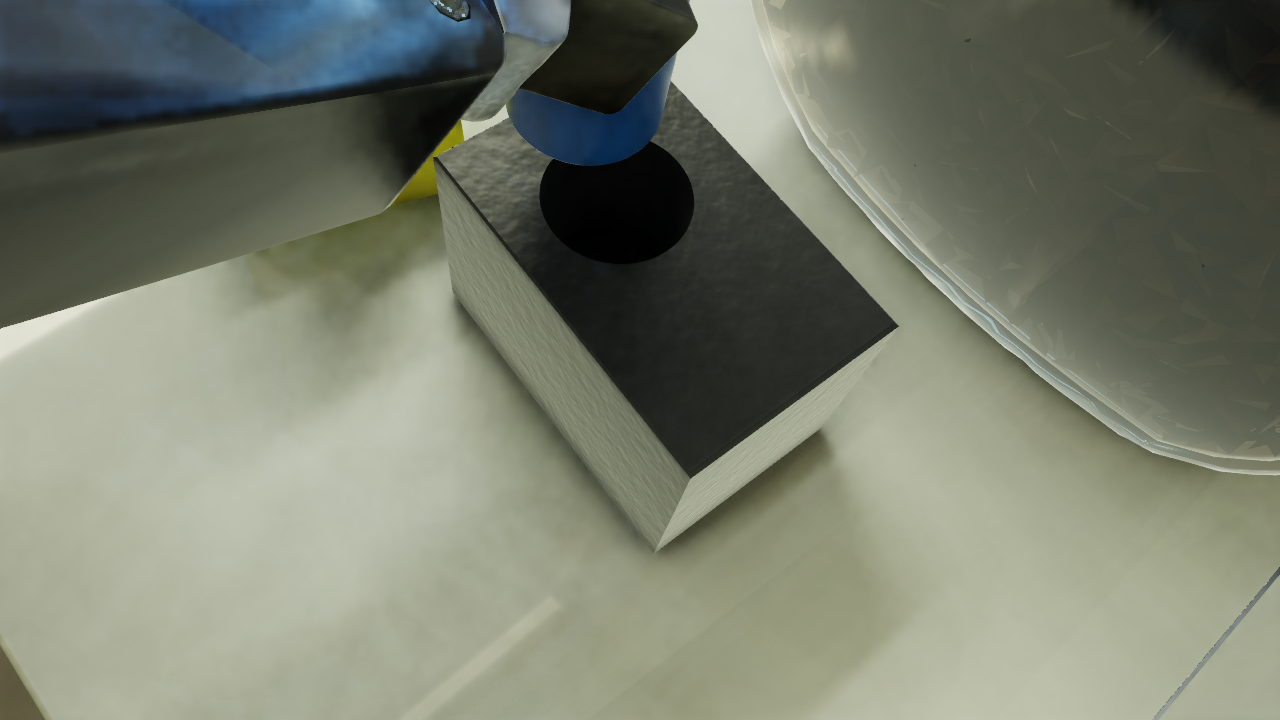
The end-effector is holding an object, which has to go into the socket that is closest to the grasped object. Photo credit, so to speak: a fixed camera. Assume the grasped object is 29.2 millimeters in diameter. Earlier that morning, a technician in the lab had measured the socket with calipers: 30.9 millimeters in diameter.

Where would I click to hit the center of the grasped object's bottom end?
(584,102)
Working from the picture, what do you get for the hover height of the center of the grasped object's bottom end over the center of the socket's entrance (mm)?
17.9 mm
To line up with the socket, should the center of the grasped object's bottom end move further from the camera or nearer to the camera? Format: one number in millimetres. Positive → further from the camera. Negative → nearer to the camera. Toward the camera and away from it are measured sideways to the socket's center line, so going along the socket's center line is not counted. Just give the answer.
-7.5
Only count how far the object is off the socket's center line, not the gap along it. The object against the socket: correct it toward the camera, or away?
toward the camera
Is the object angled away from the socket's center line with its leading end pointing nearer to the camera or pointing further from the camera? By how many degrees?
nearer, 1°
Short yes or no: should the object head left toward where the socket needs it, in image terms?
No
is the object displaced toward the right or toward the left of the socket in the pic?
toward the left
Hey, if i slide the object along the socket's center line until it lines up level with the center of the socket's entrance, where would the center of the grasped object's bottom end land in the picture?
(579,160)
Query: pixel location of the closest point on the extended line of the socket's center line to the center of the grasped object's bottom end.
(625,140)
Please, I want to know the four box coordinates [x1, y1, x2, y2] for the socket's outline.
[540, 133, 694, 263]
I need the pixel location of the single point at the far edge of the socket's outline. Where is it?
(623,133)
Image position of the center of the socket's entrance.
(617,196)
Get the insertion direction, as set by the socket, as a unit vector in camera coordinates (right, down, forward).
[-0.10, 0.42, 0.90]
